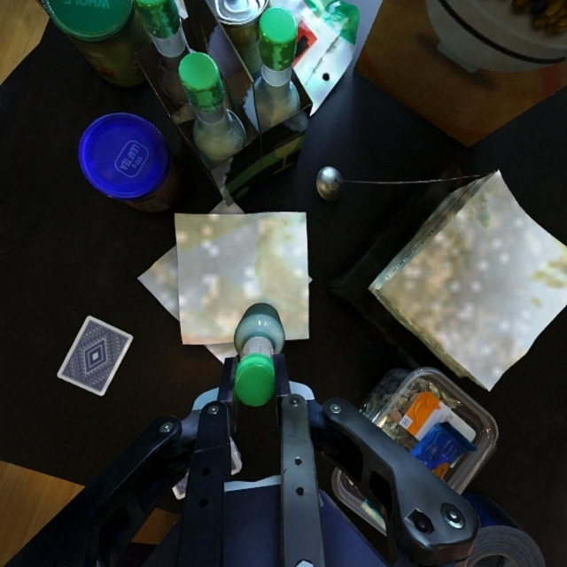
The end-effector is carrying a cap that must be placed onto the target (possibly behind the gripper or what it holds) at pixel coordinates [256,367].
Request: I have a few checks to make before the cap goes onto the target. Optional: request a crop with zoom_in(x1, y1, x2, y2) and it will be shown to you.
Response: zoom_in(200, 310, 300, 410)
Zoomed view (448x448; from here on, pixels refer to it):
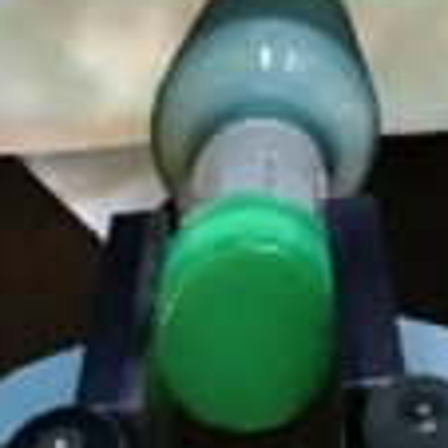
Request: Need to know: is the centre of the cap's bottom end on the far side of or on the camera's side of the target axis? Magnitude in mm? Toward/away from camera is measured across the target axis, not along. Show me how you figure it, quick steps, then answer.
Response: Leading end at (251, 276), target at (252, 254)
Gap along the axis ≈ 2.0 mm
Pushed straight on, it lands at (252, 271)
Its miss has a component of 16.2 px away from the camera
Scale that way ≈ 6.83 px/mm
Offset = 16.2 / 6.83 = 2.4 mm
So: Far side, 2.4 mm
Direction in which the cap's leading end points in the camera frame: [-0.08, -0.03, 1.00]
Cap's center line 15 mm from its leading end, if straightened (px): (247, 323)
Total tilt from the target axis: 0°
